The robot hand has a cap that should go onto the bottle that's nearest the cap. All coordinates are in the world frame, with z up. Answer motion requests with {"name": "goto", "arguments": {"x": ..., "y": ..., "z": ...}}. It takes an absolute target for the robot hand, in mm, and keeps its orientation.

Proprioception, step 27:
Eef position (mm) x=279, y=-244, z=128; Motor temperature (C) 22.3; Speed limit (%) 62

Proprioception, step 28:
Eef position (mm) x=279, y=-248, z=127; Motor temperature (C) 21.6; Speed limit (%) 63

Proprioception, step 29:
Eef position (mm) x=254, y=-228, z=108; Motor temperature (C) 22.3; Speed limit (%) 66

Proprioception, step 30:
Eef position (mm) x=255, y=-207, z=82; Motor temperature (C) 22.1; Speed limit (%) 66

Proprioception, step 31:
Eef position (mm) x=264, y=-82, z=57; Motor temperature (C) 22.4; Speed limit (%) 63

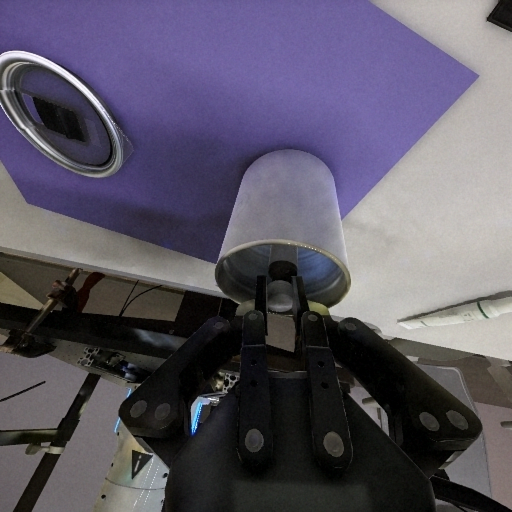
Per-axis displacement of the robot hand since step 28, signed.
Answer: x=-15, y=166, z=-70
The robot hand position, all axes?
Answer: x=264, y=-82, z=57
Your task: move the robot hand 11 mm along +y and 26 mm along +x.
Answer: {"name": "goto", "arguments": {"x": 290, "y": -71, "z": 57}}
